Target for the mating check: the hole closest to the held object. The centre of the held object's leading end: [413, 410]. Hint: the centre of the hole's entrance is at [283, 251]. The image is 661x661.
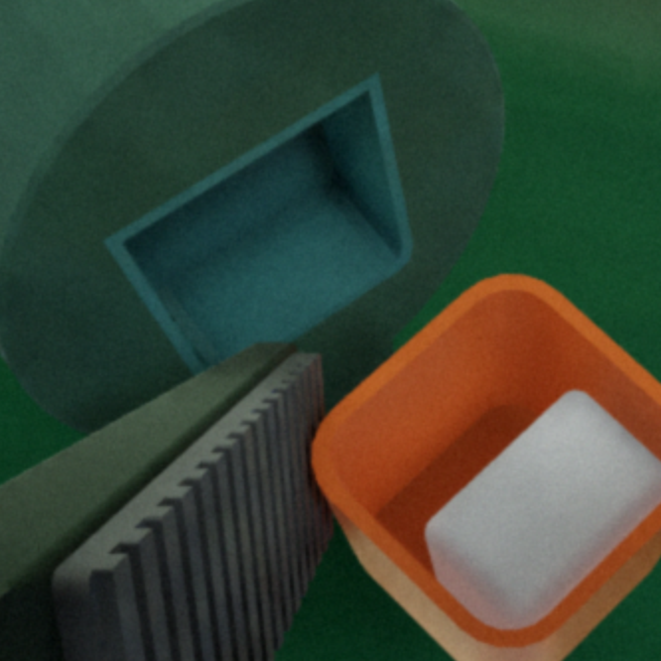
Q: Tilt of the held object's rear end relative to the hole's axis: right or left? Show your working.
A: Leading end at [413, 410]
30 mm back along its center line: [593, 582]
If it were straight, that would be at [567, 601]
The difference has a component of 32.5 px right
At about 8.74 px/mm, that's 32.5 / 8.74 = 3.7 mm
Its rear end leans asin(3.7 / 30) = 7° that way, so its leading end points left
=> right
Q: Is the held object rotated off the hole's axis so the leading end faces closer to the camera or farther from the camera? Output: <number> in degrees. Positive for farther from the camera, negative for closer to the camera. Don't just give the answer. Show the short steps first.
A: If it were straight, the held object would be seen about 65° from end-on
It's seen about 70° from end-on
Its rear end leans 70 - 65 = 5° farther from the camera, so its leading end points closer to the camera
=> -5
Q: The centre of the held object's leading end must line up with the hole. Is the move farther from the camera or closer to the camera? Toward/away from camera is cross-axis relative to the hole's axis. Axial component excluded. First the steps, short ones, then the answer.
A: Leading end at [413, 410], hole at [283, 251]
Gap along the axis ≈ 30.5 mm
Pushed straight in, it lands at [274, 237]
Its miss has a component of 16.6 px closer to the camera
Scale that way ≈ 4.97 px/mm
Offset = 16.6 / 4.97 = 3.3 mm
=> farther
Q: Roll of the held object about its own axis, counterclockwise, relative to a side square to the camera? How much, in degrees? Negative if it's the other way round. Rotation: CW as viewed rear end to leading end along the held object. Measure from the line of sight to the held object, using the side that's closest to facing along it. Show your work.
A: Across its leading end, its midline runs from [329, 487] to [495, 336]
Square to the camera, that would run from [335, 494] to [492, 326]
So it's rolled about 14° clockwise
=> -14
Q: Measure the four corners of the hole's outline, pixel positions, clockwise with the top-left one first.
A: [121, 242], [368, 89], [405, 259], [214, 384]
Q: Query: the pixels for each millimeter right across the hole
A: 7.7
